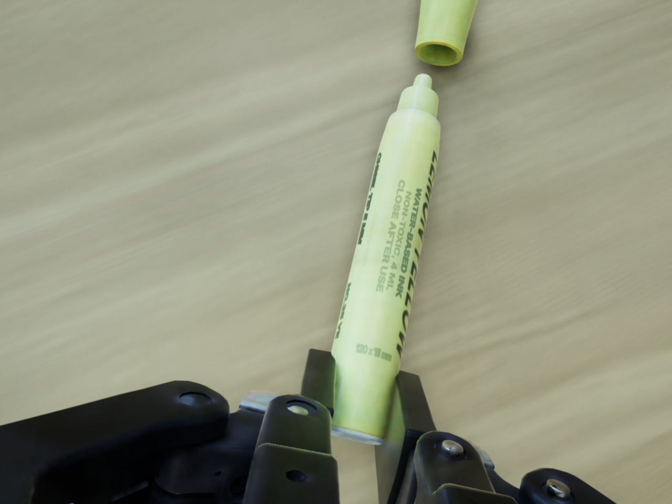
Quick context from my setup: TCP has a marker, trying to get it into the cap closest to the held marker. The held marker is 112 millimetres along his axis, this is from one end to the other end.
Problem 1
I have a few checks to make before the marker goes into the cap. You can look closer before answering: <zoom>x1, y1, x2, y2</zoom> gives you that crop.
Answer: <zoom>320, 0, 510, 190</zoom>
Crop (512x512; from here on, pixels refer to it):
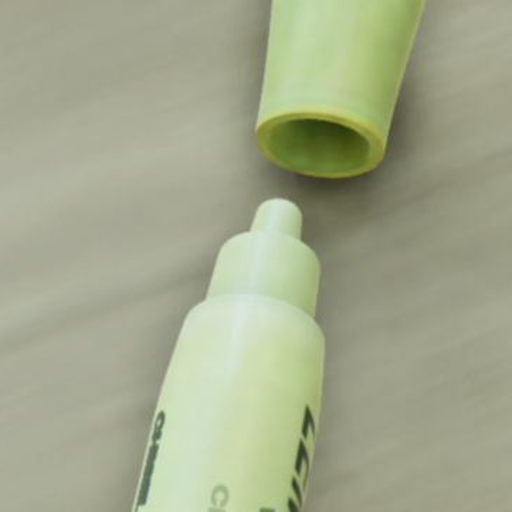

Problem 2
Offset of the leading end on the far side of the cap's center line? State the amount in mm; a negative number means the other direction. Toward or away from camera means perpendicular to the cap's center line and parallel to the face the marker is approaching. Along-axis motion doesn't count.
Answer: -7

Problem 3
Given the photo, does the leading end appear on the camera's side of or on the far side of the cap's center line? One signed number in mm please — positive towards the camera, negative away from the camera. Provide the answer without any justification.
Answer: 7

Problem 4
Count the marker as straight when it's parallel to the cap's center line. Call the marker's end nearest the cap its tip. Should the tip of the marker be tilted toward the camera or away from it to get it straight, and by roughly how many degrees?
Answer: Toward the camera, 13.2°

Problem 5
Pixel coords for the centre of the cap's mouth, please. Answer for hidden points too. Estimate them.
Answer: (318, 146)

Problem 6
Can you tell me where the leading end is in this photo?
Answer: (282, 199)

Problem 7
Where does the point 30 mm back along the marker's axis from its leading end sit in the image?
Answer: (236, 418)

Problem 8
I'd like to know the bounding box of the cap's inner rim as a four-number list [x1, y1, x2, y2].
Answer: [265, 118, 371, 172]

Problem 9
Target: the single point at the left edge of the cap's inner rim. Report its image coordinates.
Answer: (265, 138)

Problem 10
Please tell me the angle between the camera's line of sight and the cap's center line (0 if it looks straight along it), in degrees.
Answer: 62.4°

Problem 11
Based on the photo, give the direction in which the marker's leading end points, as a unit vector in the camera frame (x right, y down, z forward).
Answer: [0.22, -0.91, 0.36]

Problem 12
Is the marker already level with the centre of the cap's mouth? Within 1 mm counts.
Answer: no

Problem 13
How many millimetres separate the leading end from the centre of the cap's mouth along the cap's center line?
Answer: 11 mm

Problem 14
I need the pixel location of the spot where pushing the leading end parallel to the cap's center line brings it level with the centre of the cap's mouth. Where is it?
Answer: (299, 115)
